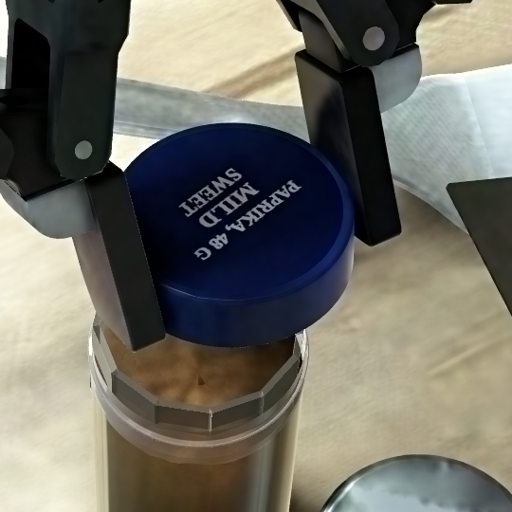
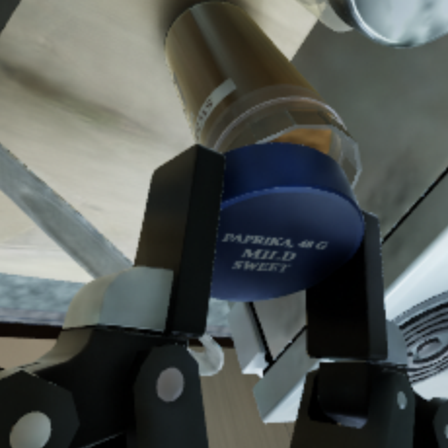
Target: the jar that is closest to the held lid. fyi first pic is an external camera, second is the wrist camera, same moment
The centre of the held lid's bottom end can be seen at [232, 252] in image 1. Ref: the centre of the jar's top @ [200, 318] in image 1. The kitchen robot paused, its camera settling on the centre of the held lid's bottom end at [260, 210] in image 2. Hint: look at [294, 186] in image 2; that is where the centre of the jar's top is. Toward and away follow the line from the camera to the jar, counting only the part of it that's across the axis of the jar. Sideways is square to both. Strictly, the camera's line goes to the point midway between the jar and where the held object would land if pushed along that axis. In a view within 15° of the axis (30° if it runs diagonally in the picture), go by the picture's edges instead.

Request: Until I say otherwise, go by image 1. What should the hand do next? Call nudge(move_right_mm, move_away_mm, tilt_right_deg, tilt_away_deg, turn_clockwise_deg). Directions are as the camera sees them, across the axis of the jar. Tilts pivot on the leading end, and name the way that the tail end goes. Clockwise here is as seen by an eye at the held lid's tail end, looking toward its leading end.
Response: nudge(-5.4, -11.4, 3, -9, 0)
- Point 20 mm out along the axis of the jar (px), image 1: [203, 265]
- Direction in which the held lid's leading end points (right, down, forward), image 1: [-0.02, 0.70, 0.72]
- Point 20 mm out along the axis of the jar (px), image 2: [324, 236]
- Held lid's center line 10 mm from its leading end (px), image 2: [267, 241]
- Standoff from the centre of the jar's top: 6.9 mm
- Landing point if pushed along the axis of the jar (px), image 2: [252, 193]
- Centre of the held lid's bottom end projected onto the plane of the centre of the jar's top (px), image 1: [230, 270]

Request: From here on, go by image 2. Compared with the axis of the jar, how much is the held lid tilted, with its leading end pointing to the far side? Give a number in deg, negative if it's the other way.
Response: -2.6

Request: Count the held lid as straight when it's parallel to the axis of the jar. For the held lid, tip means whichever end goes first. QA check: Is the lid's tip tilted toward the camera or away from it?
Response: The tip is tilted 2.6° toward the camera.
